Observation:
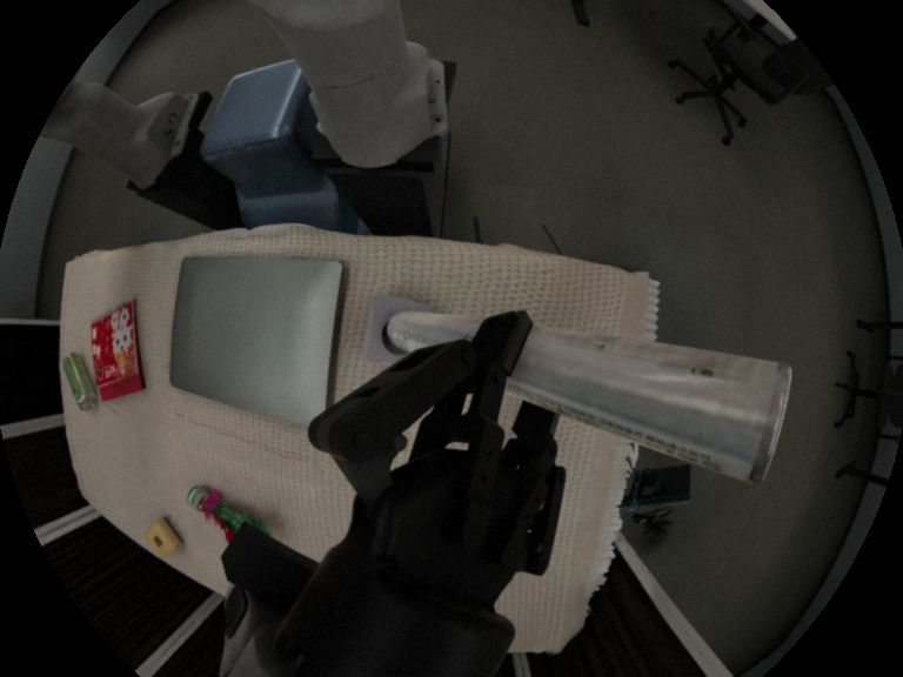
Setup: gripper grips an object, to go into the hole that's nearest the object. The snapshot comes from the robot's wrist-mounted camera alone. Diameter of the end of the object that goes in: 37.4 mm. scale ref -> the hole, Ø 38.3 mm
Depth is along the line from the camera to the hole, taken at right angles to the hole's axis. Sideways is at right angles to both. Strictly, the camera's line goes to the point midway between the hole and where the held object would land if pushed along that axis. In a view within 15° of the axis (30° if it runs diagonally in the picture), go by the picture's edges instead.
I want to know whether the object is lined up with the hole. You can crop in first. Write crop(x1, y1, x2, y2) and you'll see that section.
crop(330, 270, 450, 390)
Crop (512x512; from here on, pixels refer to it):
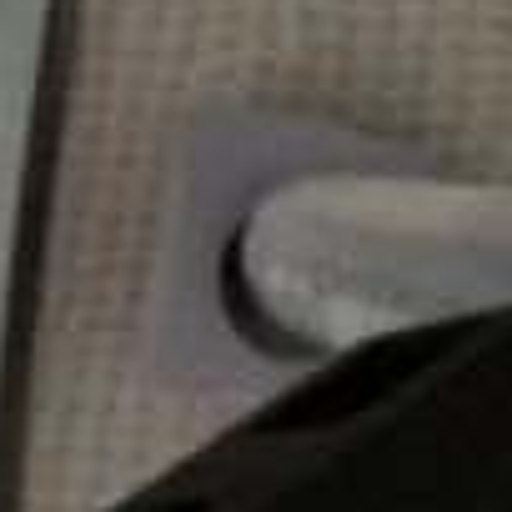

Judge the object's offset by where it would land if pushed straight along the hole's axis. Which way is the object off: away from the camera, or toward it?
away

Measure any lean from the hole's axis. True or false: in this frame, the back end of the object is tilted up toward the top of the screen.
False

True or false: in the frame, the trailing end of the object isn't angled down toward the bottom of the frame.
False
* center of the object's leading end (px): (314, 252)
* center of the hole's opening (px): (295, 283)
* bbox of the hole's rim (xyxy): [219, 205, 368, 362]
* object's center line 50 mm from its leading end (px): (401, 275)
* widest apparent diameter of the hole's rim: 159 px
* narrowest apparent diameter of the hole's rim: 147 px
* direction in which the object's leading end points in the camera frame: [-0.49, -0.12, 0.87]

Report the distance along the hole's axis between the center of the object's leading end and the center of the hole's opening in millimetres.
Can't tell exactly from this far: probably 0 to 24 mm. A closer look would help.
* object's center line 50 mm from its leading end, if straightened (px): (399, 211)
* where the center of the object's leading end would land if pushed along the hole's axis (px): (302, 258)
